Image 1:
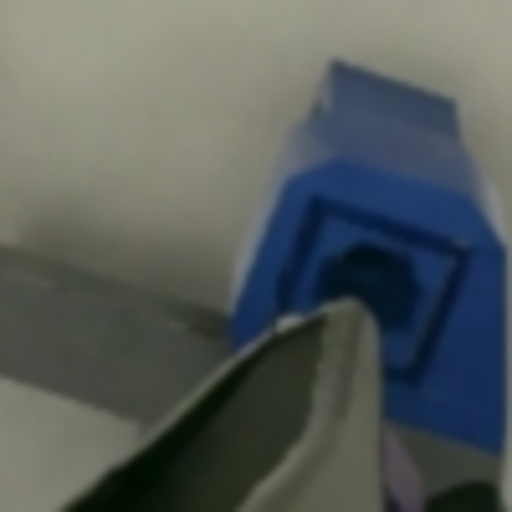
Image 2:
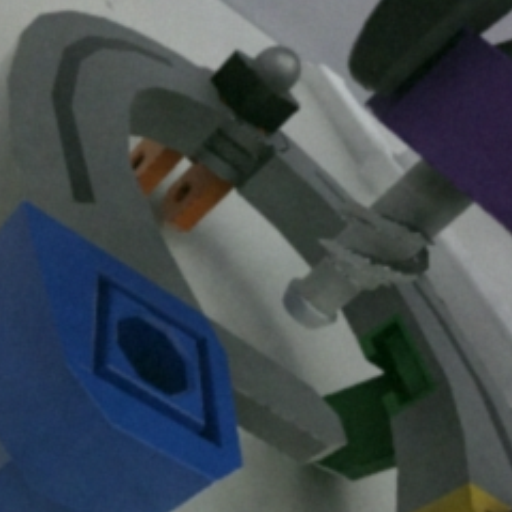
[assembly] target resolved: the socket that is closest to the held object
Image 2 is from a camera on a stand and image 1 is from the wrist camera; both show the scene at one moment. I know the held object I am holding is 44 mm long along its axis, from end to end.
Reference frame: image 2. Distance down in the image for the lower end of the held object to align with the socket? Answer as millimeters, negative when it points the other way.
-7.4
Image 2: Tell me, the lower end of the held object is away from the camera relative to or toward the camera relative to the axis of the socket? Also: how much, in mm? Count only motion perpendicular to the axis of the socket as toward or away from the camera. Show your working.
Image 2: leading end at (297, 314), socket at (155, 351)
Image 1: leading end at (295, 334), socket at (365, 295)
Let g be the gap along the axis, d the offset away from image 2's camera, and s the offset downward in image 2
s ≈ 7.4 mm
In image 2 it looks 16.0 mm out along the axis: 0.86 g + 0.51 d - 0.02 s = 16.0
In image 1 it looks -7.7 mm across the axis (right is positive): -0.83 d - 0.56 s = -7.7
Solving: g = 16.2 mm, d = 4.3 mm
Final answer: Away, 4.3 mm
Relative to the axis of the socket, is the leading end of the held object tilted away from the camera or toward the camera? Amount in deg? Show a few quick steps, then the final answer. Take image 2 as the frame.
If it were straight, the held object would be seen about 69° from end-on
It's seen about 72° from end-on
Its rear end leans 72 - 69 = 3° away from the camera, so its leading end points toward the camera
Final answer: Toward, 3 degrees
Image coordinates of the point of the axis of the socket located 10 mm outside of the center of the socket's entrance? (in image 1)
(366, 336)
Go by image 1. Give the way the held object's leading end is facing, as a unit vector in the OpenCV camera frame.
[0.01, -0.44, 0.90]
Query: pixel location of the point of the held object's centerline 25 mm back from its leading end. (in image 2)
(467, 162)
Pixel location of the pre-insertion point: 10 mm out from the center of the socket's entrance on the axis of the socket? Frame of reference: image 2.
(208, 306)
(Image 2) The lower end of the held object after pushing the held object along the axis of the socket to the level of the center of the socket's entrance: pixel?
(205, 385)
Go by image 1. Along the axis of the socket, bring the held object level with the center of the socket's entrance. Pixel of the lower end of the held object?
(299, 267)
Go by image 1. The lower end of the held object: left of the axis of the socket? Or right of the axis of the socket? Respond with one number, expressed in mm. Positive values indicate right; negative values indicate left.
-7.9
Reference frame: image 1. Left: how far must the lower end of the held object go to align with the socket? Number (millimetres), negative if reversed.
-7.9
